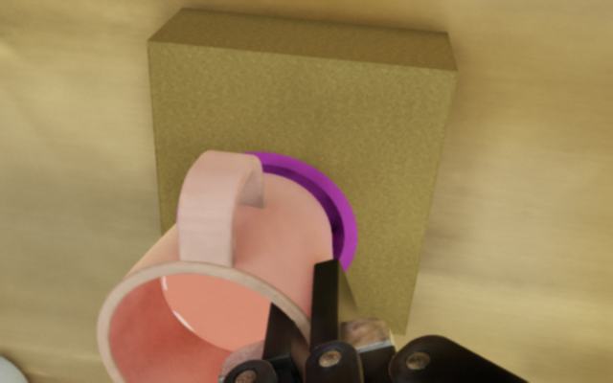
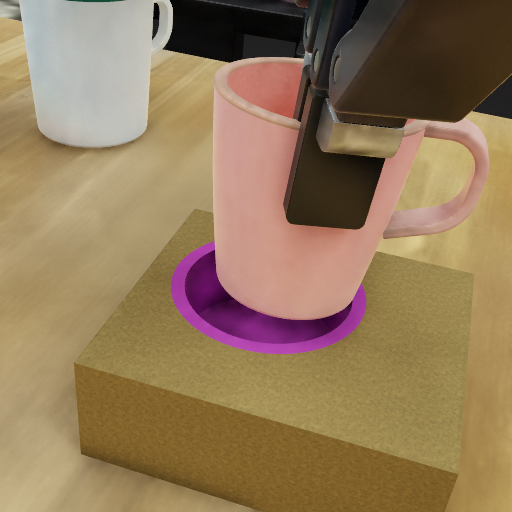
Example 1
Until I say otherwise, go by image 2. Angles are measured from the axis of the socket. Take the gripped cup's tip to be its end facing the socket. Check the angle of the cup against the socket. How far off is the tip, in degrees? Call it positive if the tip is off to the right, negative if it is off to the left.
-3°
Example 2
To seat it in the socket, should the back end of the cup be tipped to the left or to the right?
left
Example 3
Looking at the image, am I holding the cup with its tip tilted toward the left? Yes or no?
Yes
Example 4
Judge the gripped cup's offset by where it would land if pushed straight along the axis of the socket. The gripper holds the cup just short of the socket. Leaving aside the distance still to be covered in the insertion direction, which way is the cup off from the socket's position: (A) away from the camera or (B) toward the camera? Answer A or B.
B
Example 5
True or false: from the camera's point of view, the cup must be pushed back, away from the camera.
True
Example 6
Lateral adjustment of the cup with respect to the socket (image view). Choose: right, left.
Left
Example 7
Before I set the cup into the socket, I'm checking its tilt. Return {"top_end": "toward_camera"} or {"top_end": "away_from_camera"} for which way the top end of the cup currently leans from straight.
{"top_end": "away_from_camera"}
